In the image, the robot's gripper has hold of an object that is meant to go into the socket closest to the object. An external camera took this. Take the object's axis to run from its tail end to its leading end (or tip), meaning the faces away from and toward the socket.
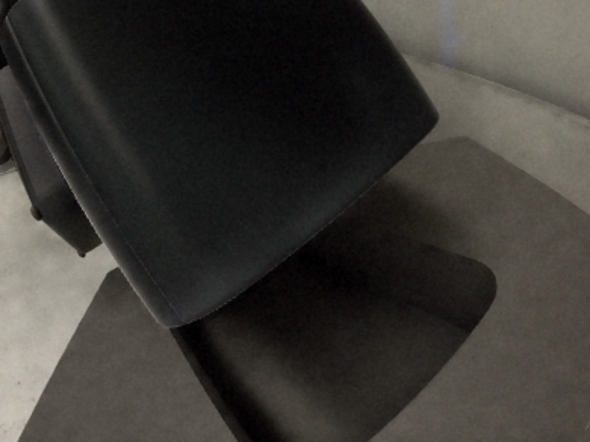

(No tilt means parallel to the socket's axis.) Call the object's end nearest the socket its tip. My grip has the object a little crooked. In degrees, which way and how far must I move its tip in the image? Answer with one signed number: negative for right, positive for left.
8°

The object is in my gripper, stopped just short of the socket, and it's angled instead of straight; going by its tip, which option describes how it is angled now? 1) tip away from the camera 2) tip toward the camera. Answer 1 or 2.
2

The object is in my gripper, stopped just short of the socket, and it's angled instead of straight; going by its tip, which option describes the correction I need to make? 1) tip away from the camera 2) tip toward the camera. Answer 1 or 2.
1

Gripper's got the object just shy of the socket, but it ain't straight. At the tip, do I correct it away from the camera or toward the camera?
Away
